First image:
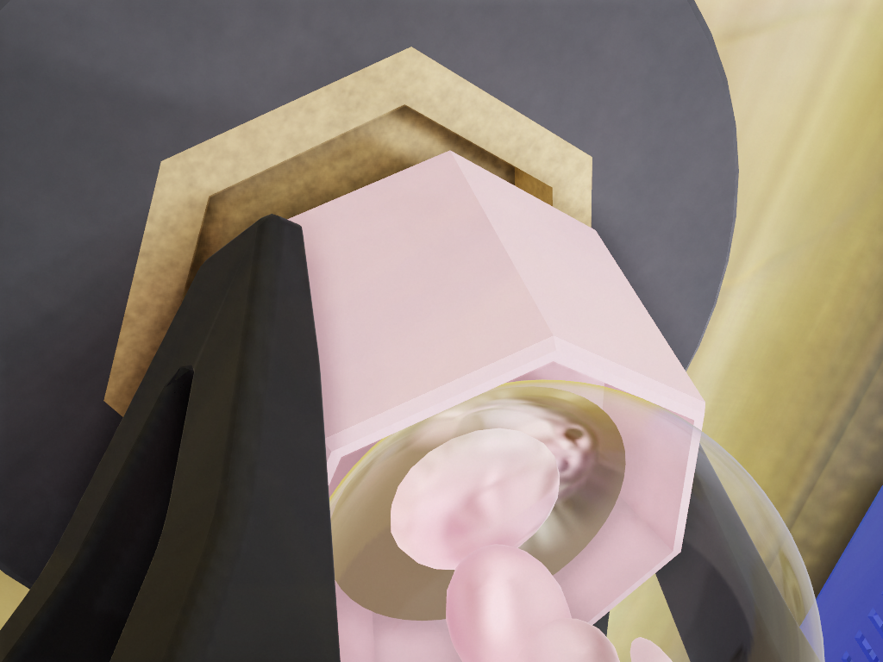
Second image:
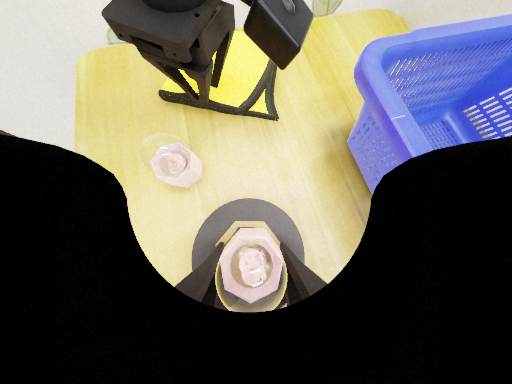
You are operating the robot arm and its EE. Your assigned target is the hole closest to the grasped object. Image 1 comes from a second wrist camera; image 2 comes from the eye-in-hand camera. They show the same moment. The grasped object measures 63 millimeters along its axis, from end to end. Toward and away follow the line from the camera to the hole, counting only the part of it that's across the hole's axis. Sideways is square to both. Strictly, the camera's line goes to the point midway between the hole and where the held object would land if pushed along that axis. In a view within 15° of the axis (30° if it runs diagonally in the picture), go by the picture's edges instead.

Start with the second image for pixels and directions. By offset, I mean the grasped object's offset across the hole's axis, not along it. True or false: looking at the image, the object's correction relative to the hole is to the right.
False
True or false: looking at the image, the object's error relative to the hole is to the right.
True
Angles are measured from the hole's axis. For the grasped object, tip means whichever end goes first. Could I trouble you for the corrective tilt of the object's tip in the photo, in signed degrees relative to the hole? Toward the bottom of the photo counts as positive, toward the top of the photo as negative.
+6°
